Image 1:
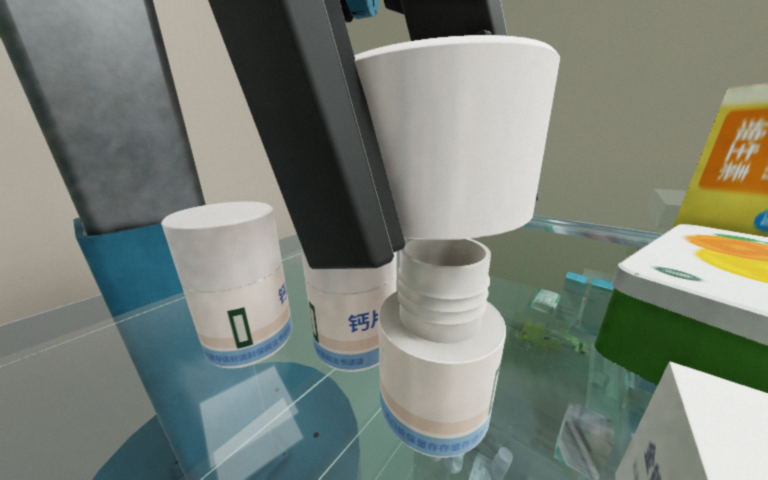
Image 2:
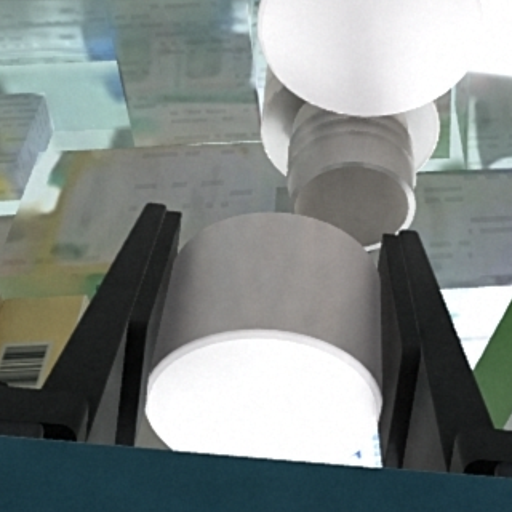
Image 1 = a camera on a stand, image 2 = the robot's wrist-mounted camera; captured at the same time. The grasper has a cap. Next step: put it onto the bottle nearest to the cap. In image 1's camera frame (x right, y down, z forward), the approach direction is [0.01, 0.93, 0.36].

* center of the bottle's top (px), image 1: (444,248)
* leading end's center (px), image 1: (431,207)
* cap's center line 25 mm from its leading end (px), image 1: (435,80)
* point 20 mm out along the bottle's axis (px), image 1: (449,180)
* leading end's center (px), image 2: (275,286)
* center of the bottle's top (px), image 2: (351,208)
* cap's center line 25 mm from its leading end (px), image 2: (264,404)
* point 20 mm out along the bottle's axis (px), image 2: (353,287)
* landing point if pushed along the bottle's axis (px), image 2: (279,223)
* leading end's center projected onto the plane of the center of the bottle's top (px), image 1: (428,270)
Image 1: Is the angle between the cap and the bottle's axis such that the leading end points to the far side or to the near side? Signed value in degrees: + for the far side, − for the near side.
1
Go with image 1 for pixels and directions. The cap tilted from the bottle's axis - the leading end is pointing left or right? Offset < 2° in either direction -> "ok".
ok
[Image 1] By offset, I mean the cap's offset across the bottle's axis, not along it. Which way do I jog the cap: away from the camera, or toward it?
away
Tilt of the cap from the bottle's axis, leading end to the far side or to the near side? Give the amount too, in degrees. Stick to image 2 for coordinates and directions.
far side, 1°
